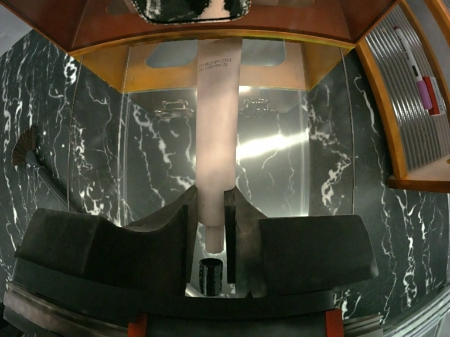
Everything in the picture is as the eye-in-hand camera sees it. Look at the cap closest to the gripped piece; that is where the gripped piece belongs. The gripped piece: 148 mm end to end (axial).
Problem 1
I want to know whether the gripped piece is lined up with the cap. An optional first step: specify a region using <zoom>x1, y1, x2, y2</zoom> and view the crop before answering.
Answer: <zoom>170, 180, 270, 280</zoom>
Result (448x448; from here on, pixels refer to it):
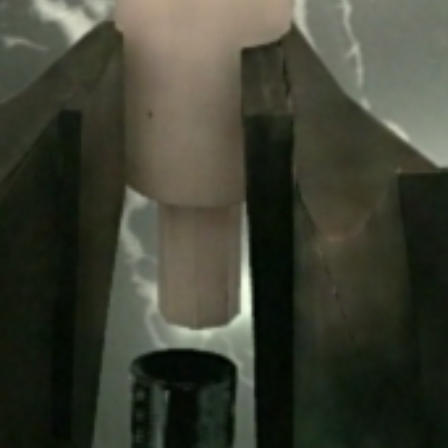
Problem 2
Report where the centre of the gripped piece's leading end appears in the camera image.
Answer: (199, 311)
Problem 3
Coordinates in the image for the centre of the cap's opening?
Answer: (183, 366)
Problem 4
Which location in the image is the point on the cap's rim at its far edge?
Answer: (184, 350)
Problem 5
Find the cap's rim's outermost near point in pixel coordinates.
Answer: (183, 383)
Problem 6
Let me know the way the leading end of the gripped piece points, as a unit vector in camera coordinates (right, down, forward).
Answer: [-0.02, 0.99, 0.11]
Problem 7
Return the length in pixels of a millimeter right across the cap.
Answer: 6.3
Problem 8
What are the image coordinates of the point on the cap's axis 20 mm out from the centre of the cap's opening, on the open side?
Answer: (186, 248)
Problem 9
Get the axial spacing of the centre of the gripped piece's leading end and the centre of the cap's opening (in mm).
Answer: 9 mm
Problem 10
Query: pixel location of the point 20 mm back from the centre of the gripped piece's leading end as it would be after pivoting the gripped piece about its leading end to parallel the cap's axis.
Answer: (201, 191)
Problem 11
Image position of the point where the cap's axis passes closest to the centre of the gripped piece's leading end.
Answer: (184, 315)
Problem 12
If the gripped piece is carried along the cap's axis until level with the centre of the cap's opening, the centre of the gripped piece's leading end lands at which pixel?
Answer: (197, 362)
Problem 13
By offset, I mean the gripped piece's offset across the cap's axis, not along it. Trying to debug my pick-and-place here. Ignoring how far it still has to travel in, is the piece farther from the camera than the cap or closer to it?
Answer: Farther
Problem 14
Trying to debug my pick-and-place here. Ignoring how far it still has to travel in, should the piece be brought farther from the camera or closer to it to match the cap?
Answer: Closer
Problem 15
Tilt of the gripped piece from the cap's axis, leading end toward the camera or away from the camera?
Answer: away
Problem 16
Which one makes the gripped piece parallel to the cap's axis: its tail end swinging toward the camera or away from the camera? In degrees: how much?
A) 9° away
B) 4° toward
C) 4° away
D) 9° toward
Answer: A
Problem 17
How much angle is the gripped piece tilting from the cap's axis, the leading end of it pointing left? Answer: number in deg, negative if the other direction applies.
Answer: -1
